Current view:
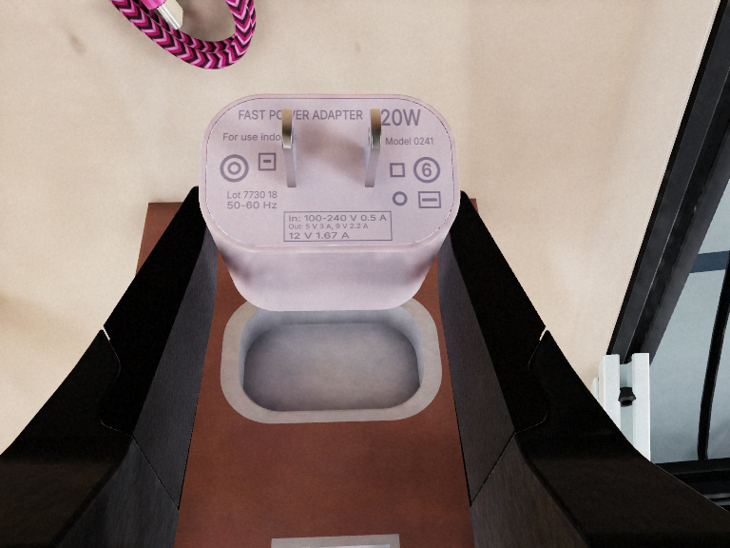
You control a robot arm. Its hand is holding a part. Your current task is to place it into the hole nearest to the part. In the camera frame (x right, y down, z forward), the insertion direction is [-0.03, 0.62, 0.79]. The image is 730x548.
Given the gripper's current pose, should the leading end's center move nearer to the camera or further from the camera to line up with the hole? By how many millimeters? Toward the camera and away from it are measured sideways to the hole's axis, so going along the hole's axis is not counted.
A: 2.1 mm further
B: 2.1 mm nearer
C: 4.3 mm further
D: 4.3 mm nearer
B
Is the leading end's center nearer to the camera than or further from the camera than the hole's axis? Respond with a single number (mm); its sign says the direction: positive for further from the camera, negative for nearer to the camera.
+2.1
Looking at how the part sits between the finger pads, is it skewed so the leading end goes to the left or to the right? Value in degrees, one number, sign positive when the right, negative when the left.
0
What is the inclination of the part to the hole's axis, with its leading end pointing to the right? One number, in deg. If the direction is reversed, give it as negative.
-1
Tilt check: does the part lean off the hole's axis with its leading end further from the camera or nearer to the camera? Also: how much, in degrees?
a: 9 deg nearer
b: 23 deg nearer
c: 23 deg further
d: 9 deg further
c
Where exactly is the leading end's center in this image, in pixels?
(328, 248)
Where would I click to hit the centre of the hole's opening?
(331, 352)
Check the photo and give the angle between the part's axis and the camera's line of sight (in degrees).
17 deg
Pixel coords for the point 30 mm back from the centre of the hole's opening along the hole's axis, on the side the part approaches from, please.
(330, 283)
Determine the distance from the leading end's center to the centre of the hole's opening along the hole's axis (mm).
39.8 mm
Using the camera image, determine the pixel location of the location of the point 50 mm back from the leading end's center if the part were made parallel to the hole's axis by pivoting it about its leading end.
(326, 55)
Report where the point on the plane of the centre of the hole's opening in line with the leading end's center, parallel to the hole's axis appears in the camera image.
(330, 345)
